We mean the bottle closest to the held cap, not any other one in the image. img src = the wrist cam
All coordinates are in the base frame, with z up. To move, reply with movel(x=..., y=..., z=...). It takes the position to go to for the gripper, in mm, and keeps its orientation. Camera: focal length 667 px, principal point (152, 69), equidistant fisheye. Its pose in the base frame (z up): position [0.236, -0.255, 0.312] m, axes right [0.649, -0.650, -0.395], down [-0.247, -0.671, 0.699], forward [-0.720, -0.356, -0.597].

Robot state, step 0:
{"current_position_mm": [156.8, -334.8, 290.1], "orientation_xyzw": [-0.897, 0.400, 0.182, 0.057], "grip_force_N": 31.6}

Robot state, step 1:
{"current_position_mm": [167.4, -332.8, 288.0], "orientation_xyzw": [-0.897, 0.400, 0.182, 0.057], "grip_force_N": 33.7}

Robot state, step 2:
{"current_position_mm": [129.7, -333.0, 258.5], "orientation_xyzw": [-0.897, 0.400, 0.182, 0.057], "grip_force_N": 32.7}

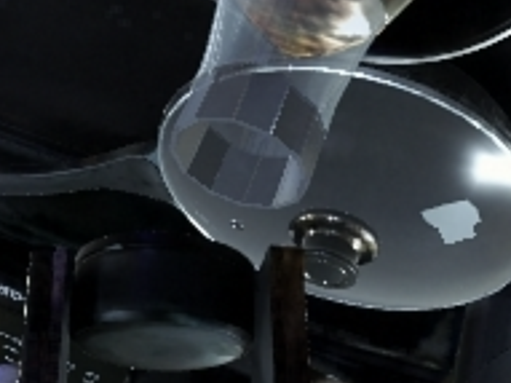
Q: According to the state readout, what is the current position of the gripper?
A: [129.7, -333.0, 258.5]
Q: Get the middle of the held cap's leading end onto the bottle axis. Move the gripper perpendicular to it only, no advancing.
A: movel(x=138.5, y=-333.4, z=258.5)
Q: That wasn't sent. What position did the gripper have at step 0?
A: [156.8, -334.8, 290.1]
